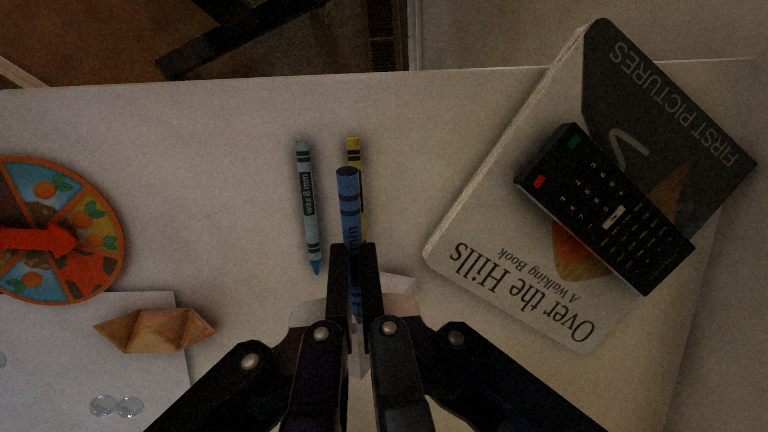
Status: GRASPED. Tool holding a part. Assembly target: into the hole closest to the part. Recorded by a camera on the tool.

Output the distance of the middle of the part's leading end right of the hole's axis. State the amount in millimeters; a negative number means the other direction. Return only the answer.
5
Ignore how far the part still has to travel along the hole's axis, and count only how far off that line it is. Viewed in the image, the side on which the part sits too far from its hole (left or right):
Right
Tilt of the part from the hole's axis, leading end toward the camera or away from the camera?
Away
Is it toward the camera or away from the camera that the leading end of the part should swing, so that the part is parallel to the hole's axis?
Toward
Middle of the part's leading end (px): (359, 322)
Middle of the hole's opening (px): (350, 328)
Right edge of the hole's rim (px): (359, 327)
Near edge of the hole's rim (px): (351, 334)
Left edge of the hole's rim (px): (341, 330)
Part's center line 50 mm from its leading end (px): (353, 248)
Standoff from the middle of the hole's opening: 3 mm
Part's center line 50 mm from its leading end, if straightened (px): (351, 230)
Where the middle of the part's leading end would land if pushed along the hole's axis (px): (360, 327)
